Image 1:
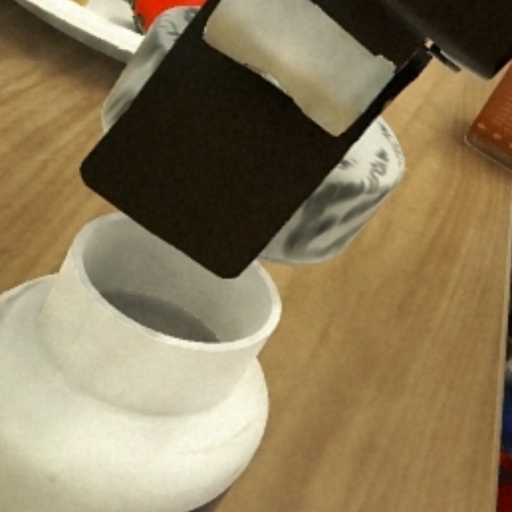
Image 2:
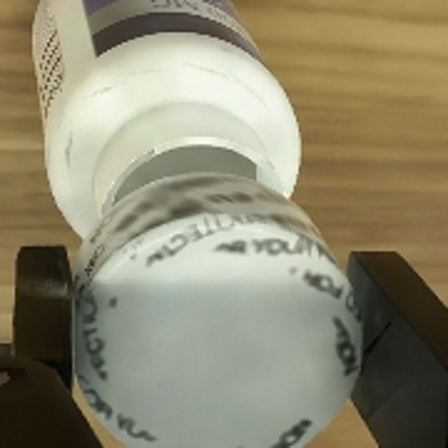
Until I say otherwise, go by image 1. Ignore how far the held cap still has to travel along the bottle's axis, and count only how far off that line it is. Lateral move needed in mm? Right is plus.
0.8 mm

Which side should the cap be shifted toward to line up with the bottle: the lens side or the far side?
the lens side

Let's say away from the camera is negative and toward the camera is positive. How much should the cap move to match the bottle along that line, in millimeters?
+2.2 mm

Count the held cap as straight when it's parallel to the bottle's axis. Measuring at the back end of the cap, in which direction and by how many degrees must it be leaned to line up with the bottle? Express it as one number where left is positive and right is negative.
+6°

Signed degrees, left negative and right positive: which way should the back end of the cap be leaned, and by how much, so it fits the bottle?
-6°
